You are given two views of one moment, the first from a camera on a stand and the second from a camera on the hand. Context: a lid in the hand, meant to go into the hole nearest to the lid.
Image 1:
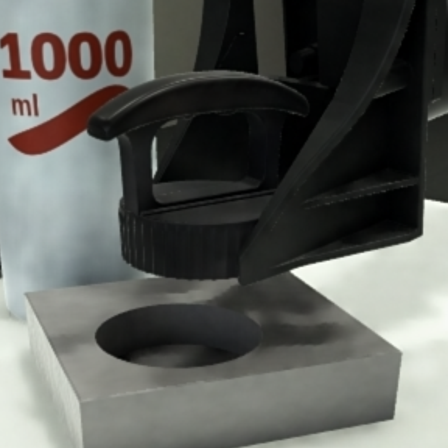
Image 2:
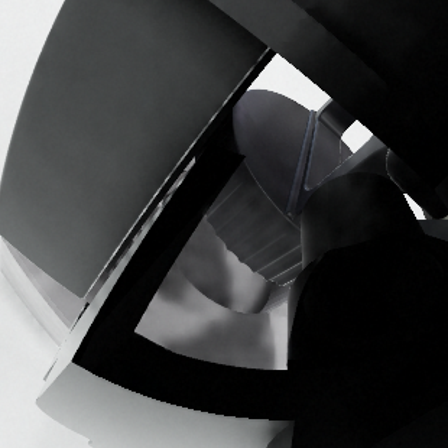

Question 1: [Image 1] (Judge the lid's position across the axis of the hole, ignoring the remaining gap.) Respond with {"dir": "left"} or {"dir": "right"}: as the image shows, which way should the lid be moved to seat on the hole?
{"dir": "left"}
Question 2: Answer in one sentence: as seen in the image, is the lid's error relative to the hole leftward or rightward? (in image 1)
Its error is rightward.
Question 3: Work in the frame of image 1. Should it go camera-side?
Yes.
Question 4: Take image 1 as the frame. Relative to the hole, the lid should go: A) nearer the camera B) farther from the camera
A
